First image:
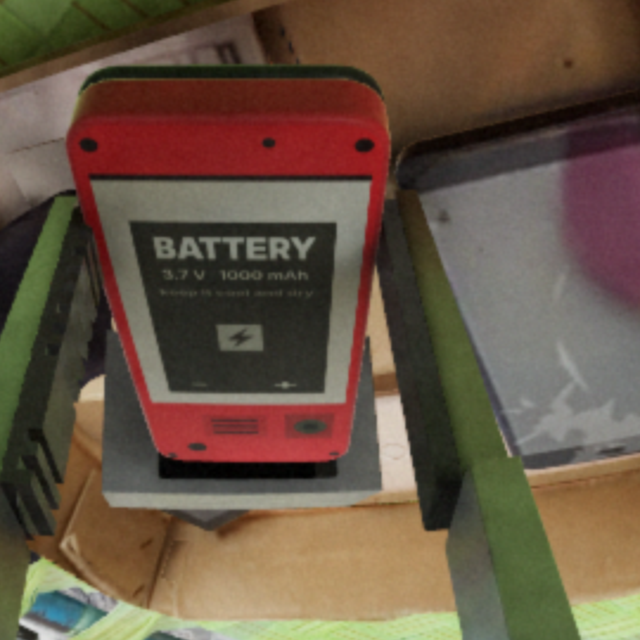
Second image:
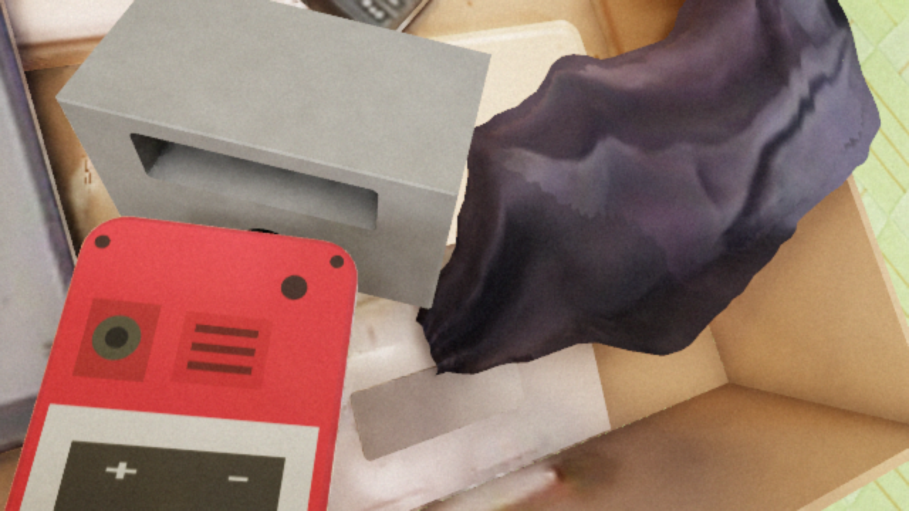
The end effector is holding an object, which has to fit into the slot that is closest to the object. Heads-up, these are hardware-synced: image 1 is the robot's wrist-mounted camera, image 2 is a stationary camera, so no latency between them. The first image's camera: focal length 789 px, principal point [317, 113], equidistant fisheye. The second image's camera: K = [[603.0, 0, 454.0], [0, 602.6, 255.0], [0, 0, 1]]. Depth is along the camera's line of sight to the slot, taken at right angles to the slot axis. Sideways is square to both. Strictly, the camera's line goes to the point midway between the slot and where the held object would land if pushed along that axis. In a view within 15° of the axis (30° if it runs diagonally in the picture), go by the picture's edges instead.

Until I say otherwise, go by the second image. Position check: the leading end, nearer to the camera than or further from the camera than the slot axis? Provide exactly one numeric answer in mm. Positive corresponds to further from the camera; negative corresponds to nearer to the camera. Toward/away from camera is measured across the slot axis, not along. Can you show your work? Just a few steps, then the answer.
Leading end at [236, 237], slot at [258, 183]
Gap along the axis ≈ 11.7 mm
Pushed straight in, it lands at [259, 189]
Its miss has a component of 4.6 px further from the camera
Scale that way ≈ 2.87 px/mm
Offset = 4.6 / 2.87 = 1.6 mm
So: 1.6
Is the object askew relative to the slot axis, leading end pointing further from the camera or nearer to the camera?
Nearer
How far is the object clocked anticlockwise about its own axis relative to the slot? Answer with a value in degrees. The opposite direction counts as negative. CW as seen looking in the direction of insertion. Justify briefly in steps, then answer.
Across its leading end, its midline runs from [119, 223] to [347, 251]
Matched to the slot, that would run from [121, 225] to [347, 249]
So it's rolled about 3° clockwise
So: -3
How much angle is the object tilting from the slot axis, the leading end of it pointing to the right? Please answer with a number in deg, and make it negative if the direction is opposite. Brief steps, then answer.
Leading end at [236, 237]
30 mm back along its center line: [201, 405]
If it were straight, that would be at [162, 391]
The difference has a component of 42.8 px to the right
At about 6.52 px/mm, that's 42.8 / 6.52 = 6.6 mm
Its rear end leans asin(6.6 / 30) = 13° that way, so its leading end points to the left
So: -13
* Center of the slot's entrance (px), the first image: [248, 455]
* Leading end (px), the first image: [253, 441]
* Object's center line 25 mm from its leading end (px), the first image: [248, 394]
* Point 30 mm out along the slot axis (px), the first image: [262, 434]
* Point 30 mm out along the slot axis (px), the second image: [191, 320]
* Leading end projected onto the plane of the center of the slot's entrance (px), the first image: [248, 449]
